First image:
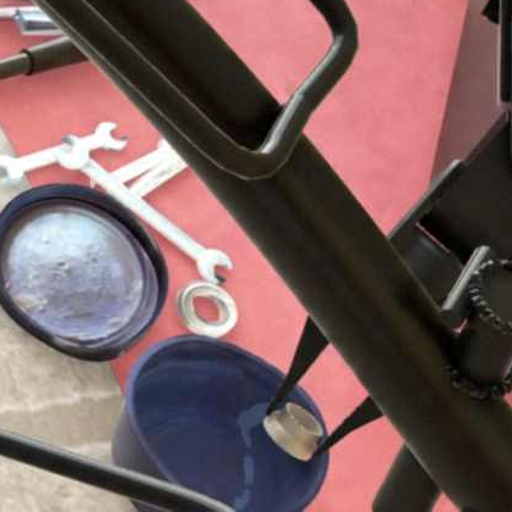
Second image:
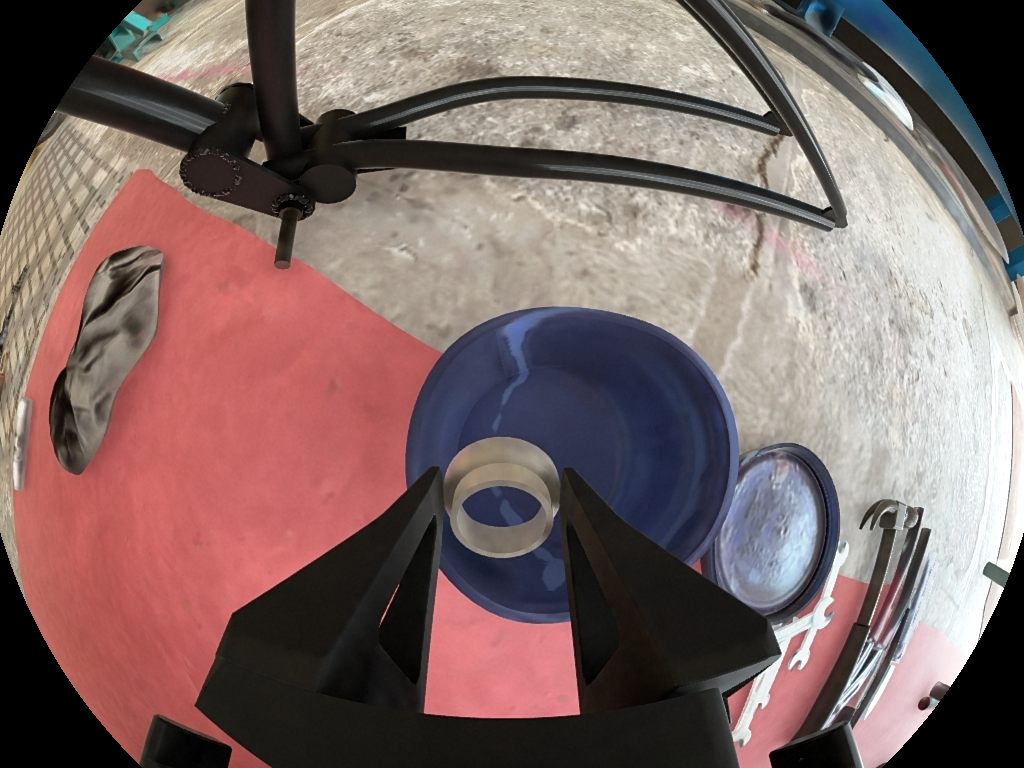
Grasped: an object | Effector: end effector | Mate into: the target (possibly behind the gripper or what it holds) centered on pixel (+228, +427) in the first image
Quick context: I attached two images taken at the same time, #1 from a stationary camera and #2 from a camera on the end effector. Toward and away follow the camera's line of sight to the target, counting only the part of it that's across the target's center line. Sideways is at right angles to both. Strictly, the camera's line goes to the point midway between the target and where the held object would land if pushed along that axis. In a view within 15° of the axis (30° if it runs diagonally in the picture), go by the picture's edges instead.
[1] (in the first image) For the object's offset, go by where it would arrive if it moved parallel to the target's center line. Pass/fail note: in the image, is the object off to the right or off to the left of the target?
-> Off to the right

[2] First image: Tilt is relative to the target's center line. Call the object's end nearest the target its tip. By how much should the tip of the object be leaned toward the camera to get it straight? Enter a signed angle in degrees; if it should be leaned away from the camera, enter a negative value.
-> -30°
